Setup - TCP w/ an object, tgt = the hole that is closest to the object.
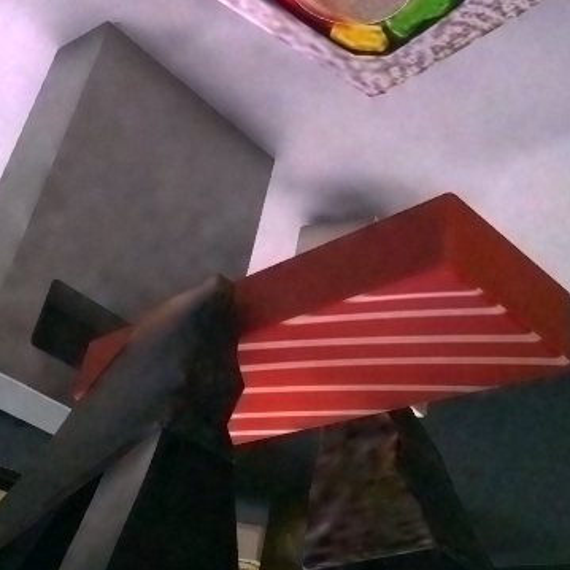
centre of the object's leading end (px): (135, 399)
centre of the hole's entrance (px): (99, 343)
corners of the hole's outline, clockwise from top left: (54, 276), (162, 342), (143, 406), (28, 343)
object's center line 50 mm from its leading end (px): (352, 332)
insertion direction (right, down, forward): [-0.68, 0.24, 0.69]
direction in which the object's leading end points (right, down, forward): [-0.63, 0.37, 0.69]
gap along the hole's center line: 4.9 mm
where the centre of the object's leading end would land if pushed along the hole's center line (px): (118, 401)

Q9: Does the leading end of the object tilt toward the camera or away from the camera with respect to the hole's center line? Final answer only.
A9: away

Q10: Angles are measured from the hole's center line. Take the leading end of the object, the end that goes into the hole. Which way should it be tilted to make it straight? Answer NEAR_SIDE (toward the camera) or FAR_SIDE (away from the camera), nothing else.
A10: NEAR_SIDE

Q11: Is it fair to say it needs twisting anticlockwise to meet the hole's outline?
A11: Yes

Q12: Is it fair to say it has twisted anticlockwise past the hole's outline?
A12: No

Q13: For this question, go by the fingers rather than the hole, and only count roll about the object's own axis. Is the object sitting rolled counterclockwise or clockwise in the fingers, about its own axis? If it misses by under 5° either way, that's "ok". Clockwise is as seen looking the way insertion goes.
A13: ok

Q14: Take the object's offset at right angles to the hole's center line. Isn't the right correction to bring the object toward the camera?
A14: Yes
